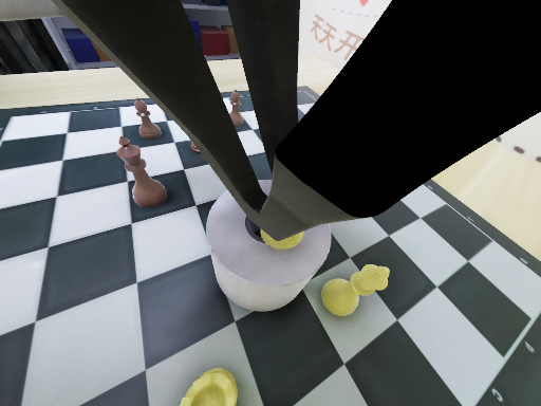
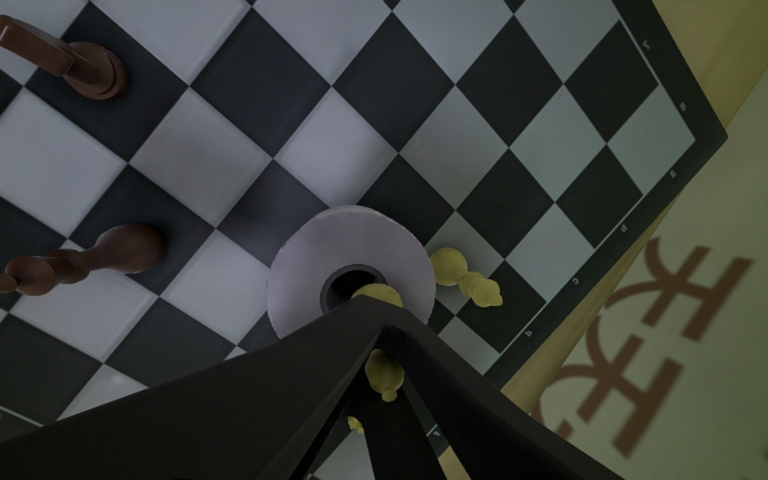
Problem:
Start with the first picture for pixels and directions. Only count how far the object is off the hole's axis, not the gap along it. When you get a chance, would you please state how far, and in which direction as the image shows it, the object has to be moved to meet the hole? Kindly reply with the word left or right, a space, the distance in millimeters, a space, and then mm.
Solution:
left 5 mm

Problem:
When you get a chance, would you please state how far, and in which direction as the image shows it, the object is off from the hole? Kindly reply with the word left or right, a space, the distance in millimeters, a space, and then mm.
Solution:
right 5 mm

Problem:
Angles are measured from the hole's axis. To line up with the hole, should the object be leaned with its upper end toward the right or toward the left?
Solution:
Its upper end should be leaned toward the right.

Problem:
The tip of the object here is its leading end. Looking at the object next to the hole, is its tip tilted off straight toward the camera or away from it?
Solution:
Its tip is tilted off away from the camera.

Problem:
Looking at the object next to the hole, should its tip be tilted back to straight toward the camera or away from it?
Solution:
Its tip should be tilted back toward the camera.

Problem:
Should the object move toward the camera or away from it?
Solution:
away

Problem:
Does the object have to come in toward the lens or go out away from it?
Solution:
out
